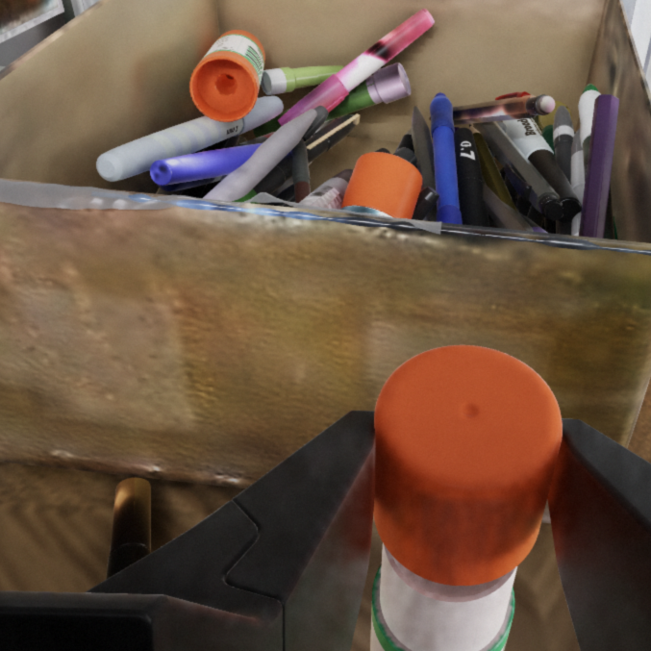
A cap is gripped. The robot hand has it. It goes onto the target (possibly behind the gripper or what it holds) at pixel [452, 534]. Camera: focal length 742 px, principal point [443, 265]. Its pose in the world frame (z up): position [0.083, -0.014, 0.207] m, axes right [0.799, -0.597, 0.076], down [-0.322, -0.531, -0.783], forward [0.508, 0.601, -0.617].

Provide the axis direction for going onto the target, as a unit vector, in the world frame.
[0.00, 0.00, -1.00]

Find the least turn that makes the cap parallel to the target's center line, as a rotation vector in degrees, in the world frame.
[-1, 2, 0]

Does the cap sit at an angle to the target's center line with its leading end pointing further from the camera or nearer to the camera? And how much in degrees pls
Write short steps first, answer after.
Leading end at [457, 505]
20 mm back along its center line: [467, 424]
If it were straight, that would be at [470, 420]
The difference has a component of 4.3 px nearer to the camera
At about 5.68 px/mm, that's 4.3 / 5.68 = 0.8 mm
Its top leans asin(0.8 / 20) = 2° that way, so its leading end points further from the camera
So: Further, 2°

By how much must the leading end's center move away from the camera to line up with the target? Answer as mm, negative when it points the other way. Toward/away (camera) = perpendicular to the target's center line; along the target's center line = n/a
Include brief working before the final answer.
Leading end at [457, 505], target at [452, 534]
Gap along the axis ≈ 10.7 mm
Pushed straight on, it lands at [451, 543]
Its miss has a component of 8.9 px nearer to the camera
Scale that way ≈ 5.51 px/mm
Offset = 8.9 / 5.51 = 1.6 mm
So: 1.6

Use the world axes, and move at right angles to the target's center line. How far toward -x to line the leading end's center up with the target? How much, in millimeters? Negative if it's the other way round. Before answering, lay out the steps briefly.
Move to the right ≈ 0.0 mm, along [0.71, -0.71, 0.00]
Move further from the camera ≈ 1.6 mm, along [0.71, 0.71, 0.00]
x: 0.0 × 0.71 + 1.6 × 0.71 = 1.1 mm
So: -1.1

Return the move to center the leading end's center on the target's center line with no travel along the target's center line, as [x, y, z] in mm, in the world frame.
[1.1, 1.2, 0.0]

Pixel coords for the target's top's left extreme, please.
[383, 522]

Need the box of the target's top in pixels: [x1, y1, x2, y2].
[382, 475, 521, 602]

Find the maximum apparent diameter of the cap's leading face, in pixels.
168 px

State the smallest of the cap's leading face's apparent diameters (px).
149 px

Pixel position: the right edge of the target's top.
[522, 546]

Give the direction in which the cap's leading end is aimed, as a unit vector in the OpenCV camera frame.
[-0.06, 0.76, 0.64]

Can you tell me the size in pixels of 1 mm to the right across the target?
6.1
